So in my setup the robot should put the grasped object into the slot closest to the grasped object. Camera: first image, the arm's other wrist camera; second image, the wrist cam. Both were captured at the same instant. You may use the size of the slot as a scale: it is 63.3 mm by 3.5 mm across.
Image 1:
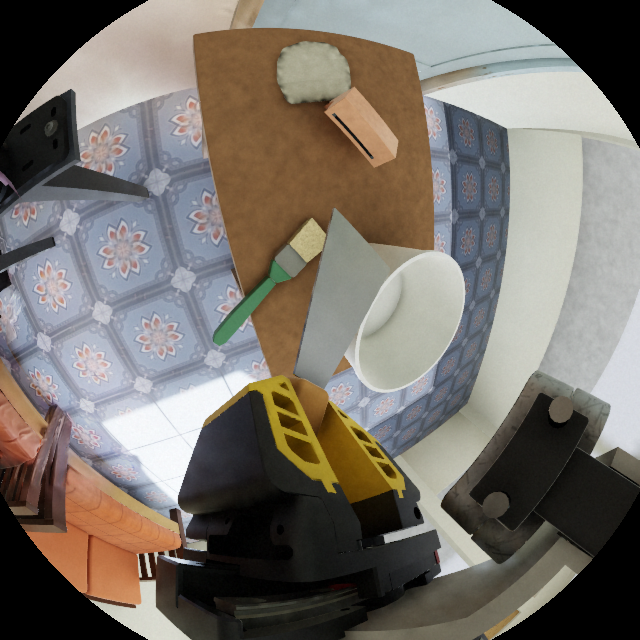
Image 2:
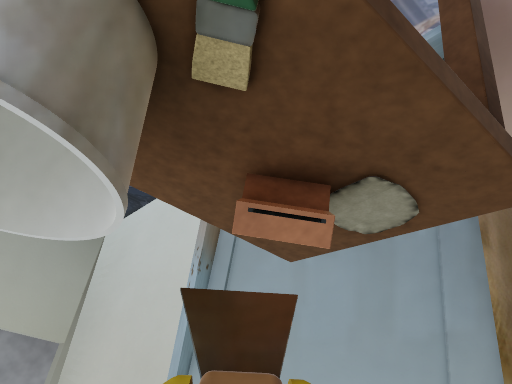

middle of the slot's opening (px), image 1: (354, 136)
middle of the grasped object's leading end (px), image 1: (364, 240)
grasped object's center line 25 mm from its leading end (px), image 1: (354, 267)
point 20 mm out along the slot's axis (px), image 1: (350, 143)
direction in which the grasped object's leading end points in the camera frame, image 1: [0.35, -0.85, 0.40]
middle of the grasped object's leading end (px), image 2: (239, 292)
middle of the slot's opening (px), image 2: (286, 215)
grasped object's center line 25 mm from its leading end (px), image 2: (239, 307)
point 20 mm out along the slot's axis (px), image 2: (287, 217)
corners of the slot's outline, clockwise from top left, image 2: (252, 208), (321, 219), (321, 222), (252, 212)

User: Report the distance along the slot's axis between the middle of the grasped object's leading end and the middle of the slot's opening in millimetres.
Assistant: Unclear at this size: probably 148 to 180 mm. A closer look would settle it.
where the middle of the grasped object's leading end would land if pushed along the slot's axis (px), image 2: (257, 244)
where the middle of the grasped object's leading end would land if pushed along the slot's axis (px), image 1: (388, 139)

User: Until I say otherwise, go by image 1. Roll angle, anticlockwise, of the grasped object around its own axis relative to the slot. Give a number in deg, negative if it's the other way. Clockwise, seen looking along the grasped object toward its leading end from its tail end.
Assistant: 4

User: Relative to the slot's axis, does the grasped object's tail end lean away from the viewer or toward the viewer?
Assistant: toward

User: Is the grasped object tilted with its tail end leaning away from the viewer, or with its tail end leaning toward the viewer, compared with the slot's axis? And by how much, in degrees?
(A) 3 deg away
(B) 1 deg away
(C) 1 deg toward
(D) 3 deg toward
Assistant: D

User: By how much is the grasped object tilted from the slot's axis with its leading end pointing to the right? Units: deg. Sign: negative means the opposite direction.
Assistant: 5

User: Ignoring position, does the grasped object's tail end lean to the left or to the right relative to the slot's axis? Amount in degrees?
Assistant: 5 deg left

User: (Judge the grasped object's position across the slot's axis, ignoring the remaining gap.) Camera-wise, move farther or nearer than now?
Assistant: Farther
